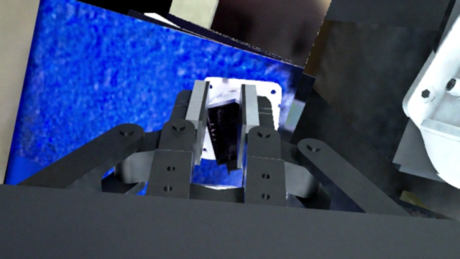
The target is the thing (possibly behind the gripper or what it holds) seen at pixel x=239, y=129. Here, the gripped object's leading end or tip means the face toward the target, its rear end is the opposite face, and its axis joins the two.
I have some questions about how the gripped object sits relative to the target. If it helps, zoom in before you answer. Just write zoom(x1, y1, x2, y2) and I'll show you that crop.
zoom(150, 60, 320, 230)
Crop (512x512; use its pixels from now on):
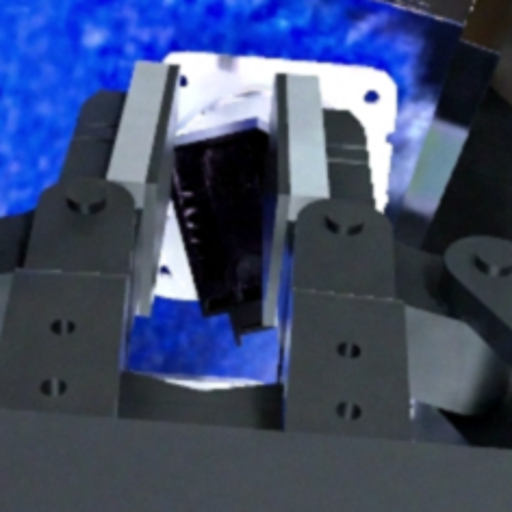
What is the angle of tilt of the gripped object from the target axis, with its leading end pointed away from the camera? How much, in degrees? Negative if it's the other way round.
-1
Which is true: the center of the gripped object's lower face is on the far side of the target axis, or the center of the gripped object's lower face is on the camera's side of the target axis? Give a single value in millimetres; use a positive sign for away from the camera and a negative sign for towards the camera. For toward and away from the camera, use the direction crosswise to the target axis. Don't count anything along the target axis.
-1
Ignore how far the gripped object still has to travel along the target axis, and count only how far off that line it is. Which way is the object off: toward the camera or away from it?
Toward the camera, 1 mm.
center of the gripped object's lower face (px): (238, 222)
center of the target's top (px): (268, 210)
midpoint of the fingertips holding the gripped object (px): (221, 143)
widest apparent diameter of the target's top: 239 px
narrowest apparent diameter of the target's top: 227 px
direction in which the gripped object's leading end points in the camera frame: [0.00, -0.29, 0.96]
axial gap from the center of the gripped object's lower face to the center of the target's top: 11 mm
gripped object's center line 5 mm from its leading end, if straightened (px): (237, 231)
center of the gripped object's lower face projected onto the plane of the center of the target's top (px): (238, 204)
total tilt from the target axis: 1°
